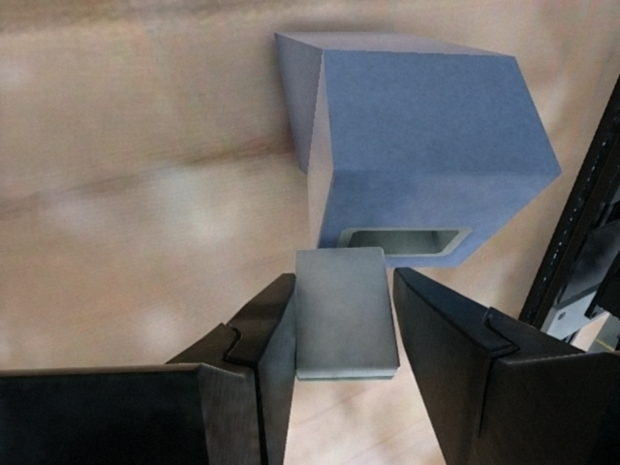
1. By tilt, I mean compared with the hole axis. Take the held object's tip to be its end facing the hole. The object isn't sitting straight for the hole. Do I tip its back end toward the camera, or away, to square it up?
Away
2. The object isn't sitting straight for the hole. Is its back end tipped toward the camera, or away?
Toward
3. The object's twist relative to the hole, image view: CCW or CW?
CCW
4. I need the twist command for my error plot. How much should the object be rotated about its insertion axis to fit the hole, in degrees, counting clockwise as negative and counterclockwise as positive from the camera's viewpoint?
-5°
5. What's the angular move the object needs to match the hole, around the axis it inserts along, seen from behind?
5 degrees clockwise
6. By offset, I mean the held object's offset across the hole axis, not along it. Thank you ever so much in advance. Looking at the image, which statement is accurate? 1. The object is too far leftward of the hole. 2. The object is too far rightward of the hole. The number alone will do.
1
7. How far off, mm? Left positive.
18 mm
